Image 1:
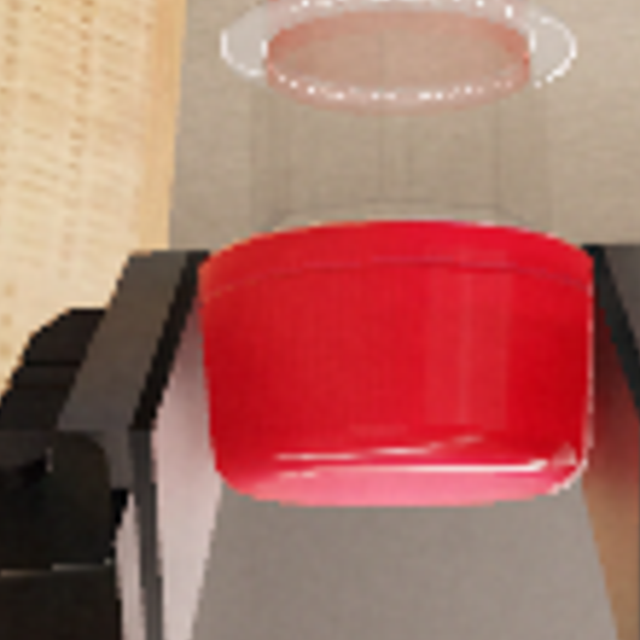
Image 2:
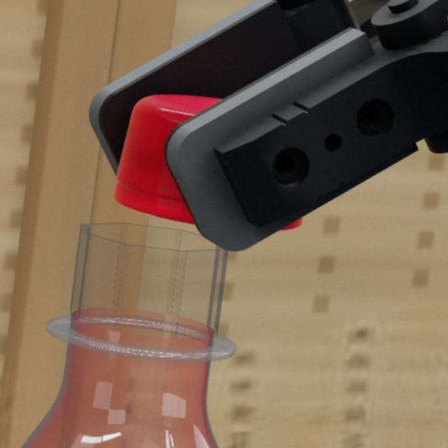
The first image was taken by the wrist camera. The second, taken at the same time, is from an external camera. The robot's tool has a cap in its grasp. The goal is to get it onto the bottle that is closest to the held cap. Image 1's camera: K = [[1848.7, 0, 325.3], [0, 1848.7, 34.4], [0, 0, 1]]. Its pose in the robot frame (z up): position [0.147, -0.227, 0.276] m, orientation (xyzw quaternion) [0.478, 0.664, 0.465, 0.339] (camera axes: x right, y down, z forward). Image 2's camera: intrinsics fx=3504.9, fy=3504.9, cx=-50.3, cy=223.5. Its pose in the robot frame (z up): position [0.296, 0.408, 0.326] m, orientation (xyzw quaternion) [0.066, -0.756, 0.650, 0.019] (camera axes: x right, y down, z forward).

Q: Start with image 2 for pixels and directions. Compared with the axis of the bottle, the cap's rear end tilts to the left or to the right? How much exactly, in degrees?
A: right, 1°
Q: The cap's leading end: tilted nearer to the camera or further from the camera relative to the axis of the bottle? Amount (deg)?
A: further, 1°
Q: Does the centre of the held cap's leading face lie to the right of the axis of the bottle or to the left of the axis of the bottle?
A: right
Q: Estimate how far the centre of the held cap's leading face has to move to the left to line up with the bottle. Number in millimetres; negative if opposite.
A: +8.4
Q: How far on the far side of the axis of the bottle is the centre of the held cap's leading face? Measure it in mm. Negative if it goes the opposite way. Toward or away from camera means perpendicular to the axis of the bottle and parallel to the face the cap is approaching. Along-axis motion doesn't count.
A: +3.6
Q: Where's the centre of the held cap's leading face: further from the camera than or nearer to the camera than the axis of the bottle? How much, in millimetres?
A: further, 3.6 mm
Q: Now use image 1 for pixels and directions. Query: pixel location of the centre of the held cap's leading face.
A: (395, 266)
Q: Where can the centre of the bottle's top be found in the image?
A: (399, 236)
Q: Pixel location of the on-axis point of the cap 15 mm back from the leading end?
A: (399, 453)
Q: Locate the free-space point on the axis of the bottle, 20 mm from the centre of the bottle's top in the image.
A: (401, 470)
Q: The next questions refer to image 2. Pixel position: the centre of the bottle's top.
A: (153, 236)
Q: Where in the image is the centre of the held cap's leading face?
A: (207, 212)
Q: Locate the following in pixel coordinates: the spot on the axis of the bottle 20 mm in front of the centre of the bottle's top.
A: (168, 118)
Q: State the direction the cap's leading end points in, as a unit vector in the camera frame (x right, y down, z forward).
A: [-0.13, 0.98, 0.16]
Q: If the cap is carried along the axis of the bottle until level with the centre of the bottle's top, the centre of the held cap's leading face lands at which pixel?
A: (203, 240)
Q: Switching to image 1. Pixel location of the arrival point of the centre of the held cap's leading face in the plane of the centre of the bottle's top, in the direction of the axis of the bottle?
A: (394, 210)
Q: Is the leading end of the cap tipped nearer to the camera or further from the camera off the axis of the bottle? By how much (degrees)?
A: further, 1°
